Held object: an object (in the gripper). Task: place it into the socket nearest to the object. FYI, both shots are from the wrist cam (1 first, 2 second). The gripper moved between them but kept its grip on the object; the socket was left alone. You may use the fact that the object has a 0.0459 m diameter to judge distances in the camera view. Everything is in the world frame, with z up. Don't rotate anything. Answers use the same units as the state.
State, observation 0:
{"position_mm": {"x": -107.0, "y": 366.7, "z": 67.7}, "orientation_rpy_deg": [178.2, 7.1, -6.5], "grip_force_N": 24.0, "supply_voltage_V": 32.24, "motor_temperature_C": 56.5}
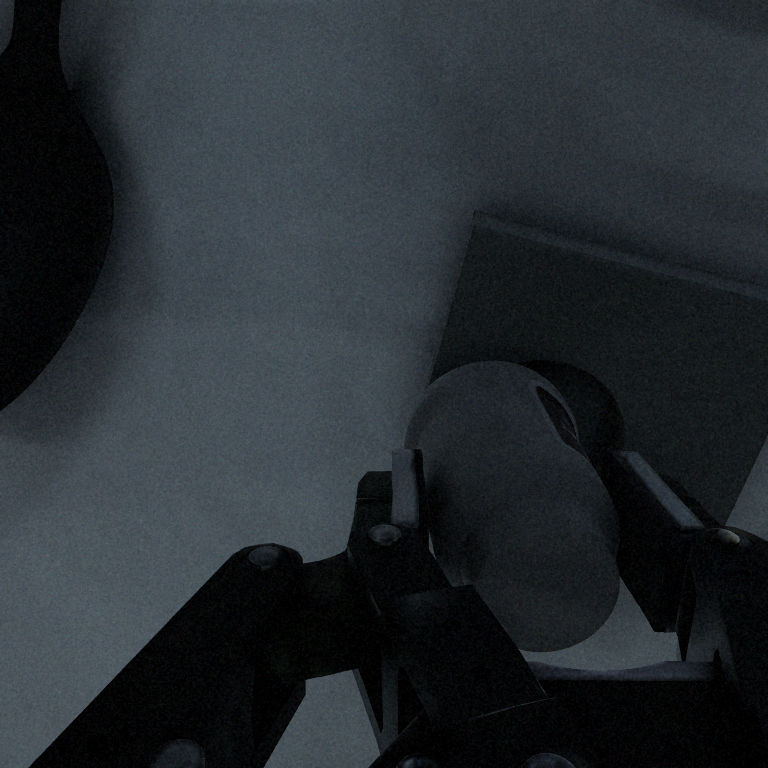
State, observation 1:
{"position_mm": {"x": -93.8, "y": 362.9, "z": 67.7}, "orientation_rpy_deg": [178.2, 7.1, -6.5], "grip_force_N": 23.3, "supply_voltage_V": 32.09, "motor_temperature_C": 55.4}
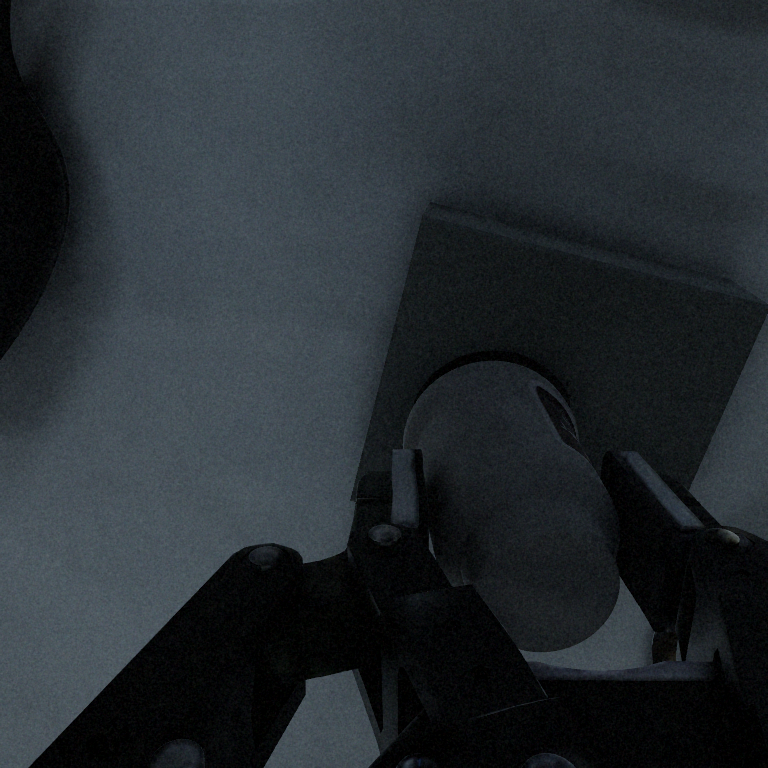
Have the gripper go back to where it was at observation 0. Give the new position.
{"x": -107.0, "y": 366.7, "z": 67.7}
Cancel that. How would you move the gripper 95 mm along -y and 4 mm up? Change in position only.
{"x": 0.0, "y": -95.0, "z": 4.0}
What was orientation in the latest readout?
[178.2, 7.1, -6.5]
